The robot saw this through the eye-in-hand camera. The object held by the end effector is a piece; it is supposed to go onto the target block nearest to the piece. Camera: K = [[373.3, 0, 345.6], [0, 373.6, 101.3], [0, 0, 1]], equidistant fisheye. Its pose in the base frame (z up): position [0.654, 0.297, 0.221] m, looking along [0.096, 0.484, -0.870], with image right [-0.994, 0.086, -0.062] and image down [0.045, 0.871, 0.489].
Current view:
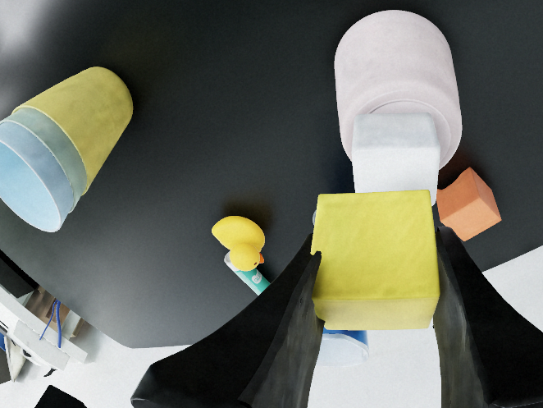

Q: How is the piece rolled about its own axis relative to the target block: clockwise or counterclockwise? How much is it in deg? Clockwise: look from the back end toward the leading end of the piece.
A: counterclockwise, 1 degree
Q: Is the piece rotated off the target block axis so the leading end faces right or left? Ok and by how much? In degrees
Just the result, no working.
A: right, 1 degree
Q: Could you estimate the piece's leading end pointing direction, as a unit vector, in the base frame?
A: [-0.01, -0.19, -0.98]
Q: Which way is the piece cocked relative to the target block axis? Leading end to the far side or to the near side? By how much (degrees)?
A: near side, 11 degrees
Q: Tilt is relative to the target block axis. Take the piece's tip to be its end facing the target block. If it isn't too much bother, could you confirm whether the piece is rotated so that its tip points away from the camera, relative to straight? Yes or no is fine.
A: No
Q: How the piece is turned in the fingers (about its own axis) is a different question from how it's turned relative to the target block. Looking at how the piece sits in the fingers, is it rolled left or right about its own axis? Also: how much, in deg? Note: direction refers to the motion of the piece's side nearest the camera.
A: left, 1 degree
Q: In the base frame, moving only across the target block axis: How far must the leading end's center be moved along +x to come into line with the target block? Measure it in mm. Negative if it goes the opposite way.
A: -7.8
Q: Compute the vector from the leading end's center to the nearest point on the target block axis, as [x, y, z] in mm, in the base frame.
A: [-7.8, 4.1, 0.0]
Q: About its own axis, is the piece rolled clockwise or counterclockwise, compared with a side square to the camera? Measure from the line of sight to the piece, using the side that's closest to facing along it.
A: counterclockwise
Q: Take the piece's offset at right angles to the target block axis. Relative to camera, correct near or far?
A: Far
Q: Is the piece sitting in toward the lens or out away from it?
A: in
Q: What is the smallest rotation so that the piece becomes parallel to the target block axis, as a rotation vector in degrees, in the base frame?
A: [11, -1, 0]
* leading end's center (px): (376, 220)
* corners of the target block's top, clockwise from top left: (352, 151), (440, 147), (434, 208), (357, 211)
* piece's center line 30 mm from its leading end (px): (374, 304)
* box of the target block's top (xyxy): [352, 147, 440, 211]
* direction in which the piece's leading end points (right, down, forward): [0.06, -0.65, 0.76]
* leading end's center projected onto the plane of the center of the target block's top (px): (376, 174)
